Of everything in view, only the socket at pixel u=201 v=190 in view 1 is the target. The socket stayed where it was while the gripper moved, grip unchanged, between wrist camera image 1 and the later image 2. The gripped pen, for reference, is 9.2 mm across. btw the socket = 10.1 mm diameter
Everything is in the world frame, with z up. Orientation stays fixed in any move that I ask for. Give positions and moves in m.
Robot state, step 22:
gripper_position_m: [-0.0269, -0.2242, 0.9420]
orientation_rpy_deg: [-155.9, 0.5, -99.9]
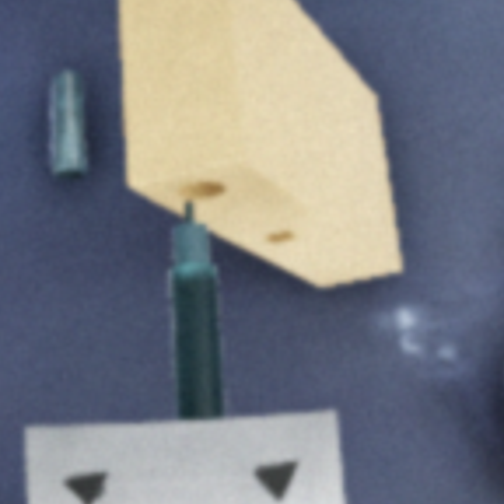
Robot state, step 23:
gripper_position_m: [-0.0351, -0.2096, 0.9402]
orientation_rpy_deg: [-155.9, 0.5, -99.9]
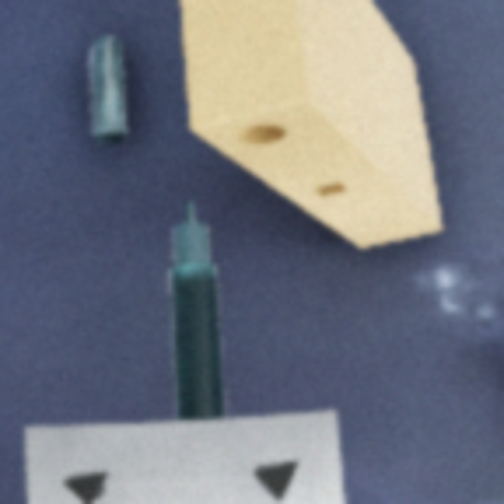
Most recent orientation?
[-155.9, 0.5, -99.9]
